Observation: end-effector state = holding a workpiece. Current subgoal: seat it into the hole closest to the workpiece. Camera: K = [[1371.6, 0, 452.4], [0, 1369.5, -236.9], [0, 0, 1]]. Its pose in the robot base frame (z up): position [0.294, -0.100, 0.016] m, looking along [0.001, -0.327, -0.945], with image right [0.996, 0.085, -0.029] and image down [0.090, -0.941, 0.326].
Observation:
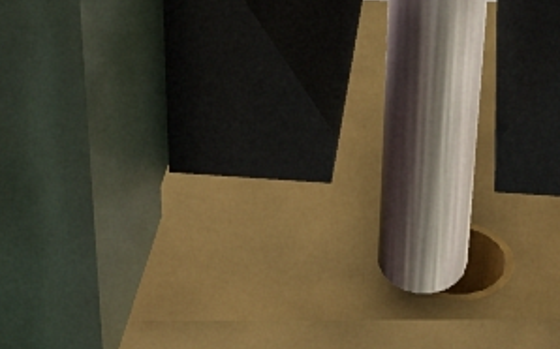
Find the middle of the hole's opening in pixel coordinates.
[455, 259]

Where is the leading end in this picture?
[421, 262]

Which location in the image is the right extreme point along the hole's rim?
[506, 262]

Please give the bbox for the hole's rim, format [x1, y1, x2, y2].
[405, 227, 506, 294]

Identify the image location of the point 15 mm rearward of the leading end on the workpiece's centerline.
[429, 131]

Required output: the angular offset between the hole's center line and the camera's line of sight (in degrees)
51.0

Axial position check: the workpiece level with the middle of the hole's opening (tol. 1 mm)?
Yes

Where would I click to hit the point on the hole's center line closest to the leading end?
[456, 251]

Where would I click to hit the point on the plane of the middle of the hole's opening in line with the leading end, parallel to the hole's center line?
[421, 270]

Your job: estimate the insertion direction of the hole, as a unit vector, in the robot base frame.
[0.03, -1.00, 0.00]

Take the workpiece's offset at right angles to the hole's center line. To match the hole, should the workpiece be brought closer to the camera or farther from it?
Farther

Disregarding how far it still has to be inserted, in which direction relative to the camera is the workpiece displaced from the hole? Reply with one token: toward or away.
toward

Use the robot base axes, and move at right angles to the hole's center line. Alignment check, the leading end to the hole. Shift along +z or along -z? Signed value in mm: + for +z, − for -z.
-1.8

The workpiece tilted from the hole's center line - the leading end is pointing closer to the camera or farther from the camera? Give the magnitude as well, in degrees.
4.6° farther

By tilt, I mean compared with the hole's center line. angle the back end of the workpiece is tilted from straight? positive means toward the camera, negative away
+4.6°

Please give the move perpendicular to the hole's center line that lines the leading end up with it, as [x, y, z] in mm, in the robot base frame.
[3.1, 0.1, -1.8]

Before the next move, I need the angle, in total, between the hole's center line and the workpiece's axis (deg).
4.6
